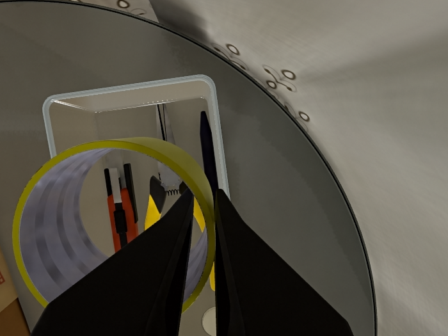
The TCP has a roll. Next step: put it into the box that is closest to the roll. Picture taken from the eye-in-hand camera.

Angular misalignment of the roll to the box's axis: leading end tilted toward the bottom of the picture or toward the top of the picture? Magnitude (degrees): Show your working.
Leading end at [143, 206]
30 mm back along its center line: [126, 226]
If it were straight, that would be at [126, 225]
The difference has a component of 1.2 px toward the bottom of the picture
At about 2.04 px/mm, that's 1.2 / 2.04 = 0.6 mm
Its rear end leans asin(0.6 / 30) = 1° that way, so its leading end points toward the top of the picture
So: up, 1 degree
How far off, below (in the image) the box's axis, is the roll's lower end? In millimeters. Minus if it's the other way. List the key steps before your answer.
Leading end at [143, 206], box at [146, 223]
Gap along the axis ≈ 2.6 mm
Pushed straight in, it lands at [144, 205]
Its miss has a component of 18.1 px toward the top of the picture
Scale that way ≈ 1.59 px/mm
Offset = 18.1 / 1.59 = 11.4 mm
So: -11.4
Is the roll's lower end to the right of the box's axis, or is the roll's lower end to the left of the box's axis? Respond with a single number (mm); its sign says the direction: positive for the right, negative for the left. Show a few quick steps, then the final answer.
Leading end at [143, 206], box at [146, 223]
Gap along the axis ≈ 2.6 mm
Pushed straight in, it lands at [144, 205]
Its miss has a component of 1.6 px to the left
Scale that way ≈ 1.62 px/mm
Offset = 1.6 / 1.62 = 1.0 mm
So: -1.0
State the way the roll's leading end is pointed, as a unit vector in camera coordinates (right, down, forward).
[0.01, -0.09, 1.00]
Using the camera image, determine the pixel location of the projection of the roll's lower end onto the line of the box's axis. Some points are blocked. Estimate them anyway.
[145, 225]
